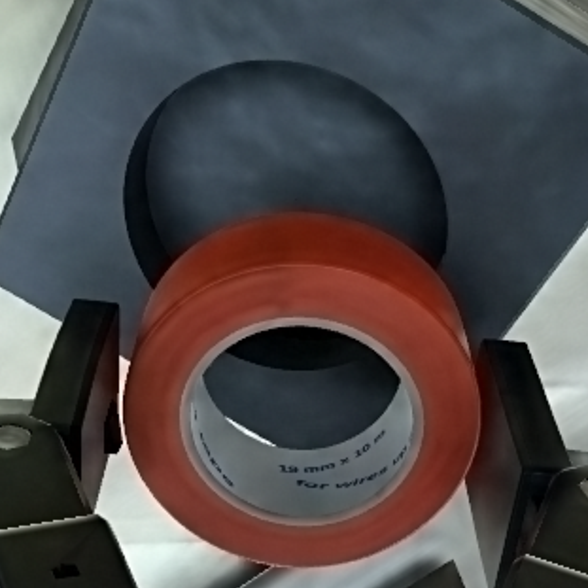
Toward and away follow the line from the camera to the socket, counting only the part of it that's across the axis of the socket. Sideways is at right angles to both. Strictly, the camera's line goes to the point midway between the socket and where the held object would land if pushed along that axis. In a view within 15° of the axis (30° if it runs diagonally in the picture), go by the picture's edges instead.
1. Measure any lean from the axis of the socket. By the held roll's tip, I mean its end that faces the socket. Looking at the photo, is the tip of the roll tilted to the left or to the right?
To the left.

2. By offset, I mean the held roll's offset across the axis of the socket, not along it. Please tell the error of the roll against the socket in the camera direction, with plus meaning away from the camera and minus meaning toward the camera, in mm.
+14.2 mm

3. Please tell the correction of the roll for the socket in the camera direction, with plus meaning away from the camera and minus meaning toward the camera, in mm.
-14.2 mm

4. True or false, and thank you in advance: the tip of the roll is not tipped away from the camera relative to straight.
False

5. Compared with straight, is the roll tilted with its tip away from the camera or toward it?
It's tilted with its tip away from the camera.

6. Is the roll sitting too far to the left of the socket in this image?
No

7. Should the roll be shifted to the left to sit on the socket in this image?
Yes

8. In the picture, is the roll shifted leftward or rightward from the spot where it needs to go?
It's shifted rightward.
